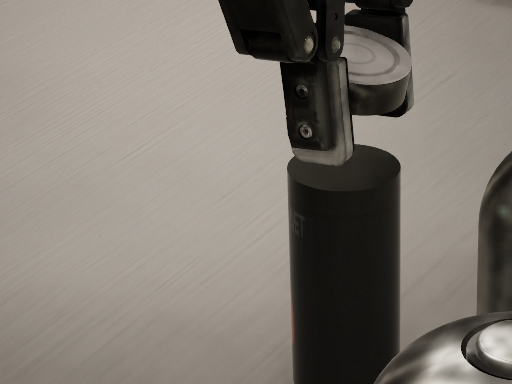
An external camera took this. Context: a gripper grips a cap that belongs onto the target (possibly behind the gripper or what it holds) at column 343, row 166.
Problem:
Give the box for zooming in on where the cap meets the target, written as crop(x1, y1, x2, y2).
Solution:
crop(240, 20, 460, 240)
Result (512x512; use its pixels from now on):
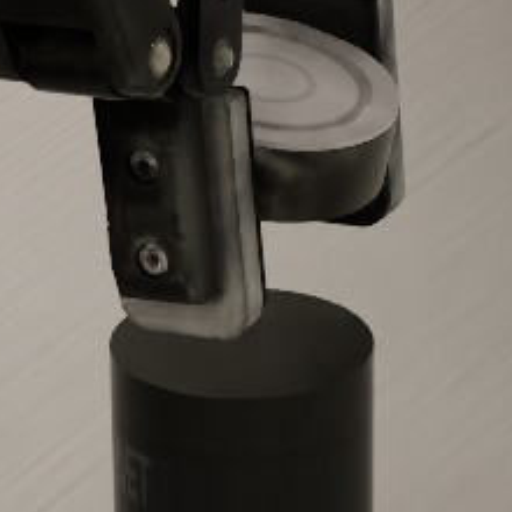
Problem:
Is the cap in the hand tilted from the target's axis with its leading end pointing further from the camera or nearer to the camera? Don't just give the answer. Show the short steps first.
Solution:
If it were straight, the cap would be seen about 68° from end-on
It's seen about 62° from end-on
Its upper end leans 68 - 62 = 6° nearer to the camera, so its leading end points further from the camera
Final answer: Further
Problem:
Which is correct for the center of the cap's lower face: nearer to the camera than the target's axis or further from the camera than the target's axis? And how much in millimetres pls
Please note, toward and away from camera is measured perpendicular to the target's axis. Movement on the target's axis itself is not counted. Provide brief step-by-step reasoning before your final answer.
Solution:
Leading end at (250, 153), target at (241, 341)
Gap along the axis ≈ 31.0 mm
Pushed straight on, it lands at (252, 342)
Its miss has a component of 1.4 px nearer to the camera
Scale that way ≈ 2.78 px/mm
Offset = 1.4 / 2.78 = 0.5 mm
Final answer: 0.5 mm nearer
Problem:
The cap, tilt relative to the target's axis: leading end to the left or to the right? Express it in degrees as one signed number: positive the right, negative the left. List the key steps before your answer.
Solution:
Leading end at (250, 153)
10 mm back along its center line: (262, 94)
If it were straight, that would be at (249, 90)
The difference has a component of 12.6 px to the right
At about 6.81 px/mm, that's 12.6 / 6.81 = 1.9 mm
Its upper end leans asin(1.9 / 10) = 11° that way, so its leading end points to the left
Final answer: -11
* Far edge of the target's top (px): (241, 287)
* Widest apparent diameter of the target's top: 264 px
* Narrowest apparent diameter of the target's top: 110 px
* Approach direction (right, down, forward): [0.03, 0.90, 0.43]
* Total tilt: 12°
